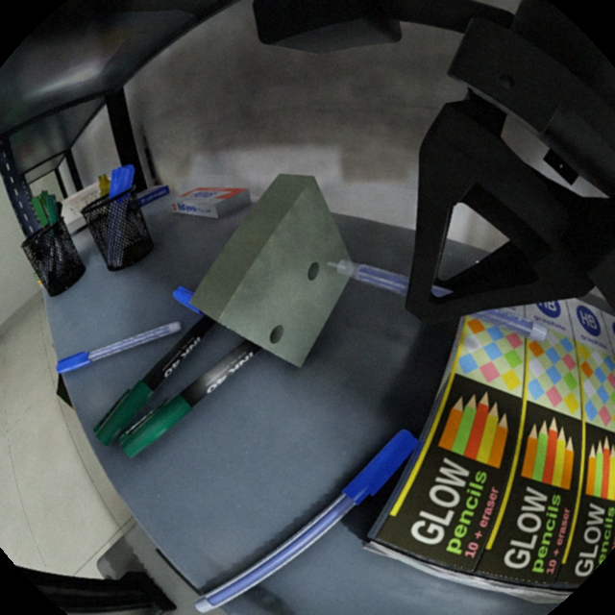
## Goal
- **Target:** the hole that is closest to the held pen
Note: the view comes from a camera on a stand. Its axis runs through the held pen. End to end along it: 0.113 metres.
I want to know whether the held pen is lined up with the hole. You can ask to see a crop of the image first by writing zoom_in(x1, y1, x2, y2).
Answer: zoom_in(290, 210, 390, 310)
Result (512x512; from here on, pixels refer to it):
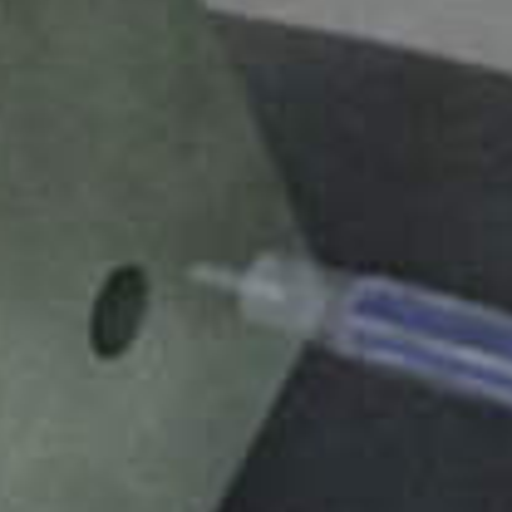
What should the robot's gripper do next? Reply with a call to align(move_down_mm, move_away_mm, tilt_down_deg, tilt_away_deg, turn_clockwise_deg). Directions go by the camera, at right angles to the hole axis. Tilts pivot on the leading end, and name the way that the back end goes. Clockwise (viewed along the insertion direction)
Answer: align(6.4, 0.6, 2, -3, 0)
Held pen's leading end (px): (191, 270)
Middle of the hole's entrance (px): (119, 312)
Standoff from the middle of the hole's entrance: 6.9 mm
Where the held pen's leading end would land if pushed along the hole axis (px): (135, 253)
